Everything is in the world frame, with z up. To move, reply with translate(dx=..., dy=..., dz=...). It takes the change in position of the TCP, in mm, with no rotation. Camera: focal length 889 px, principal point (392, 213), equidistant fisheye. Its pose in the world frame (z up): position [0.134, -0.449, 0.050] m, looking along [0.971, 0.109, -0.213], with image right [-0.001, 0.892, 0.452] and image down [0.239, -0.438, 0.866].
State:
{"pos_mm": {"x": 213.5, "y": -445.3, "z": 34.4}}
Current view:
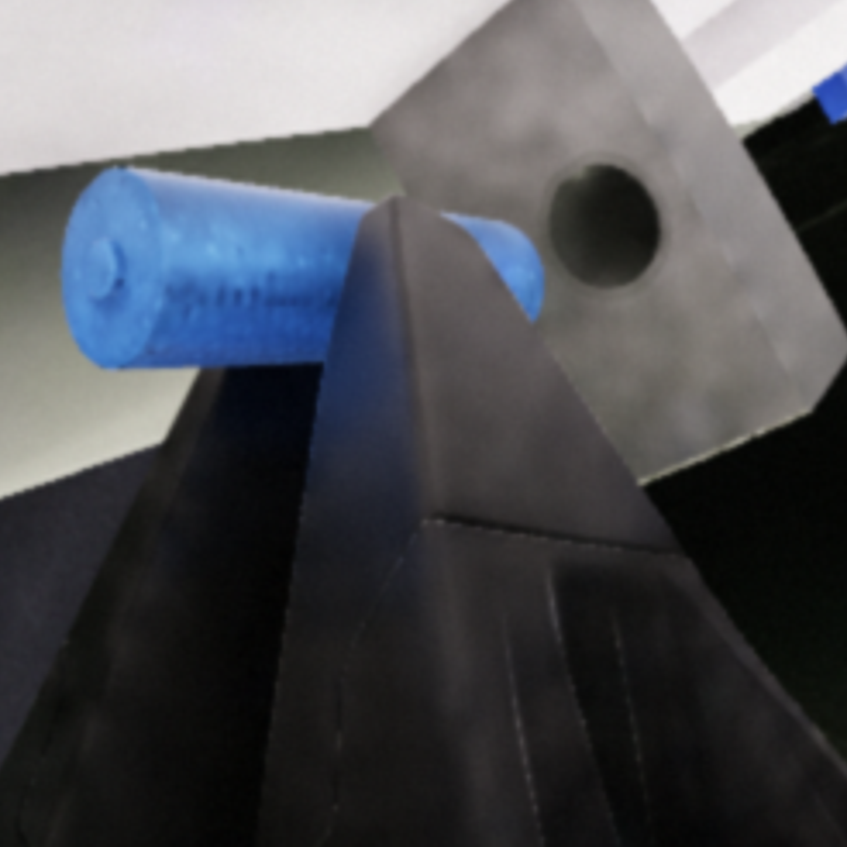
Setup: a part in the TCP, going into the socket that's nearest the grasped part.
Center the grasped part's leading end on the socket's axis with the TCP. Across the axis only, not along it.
translate(dx=-3.2, dy=3.1, dz=-1.3)
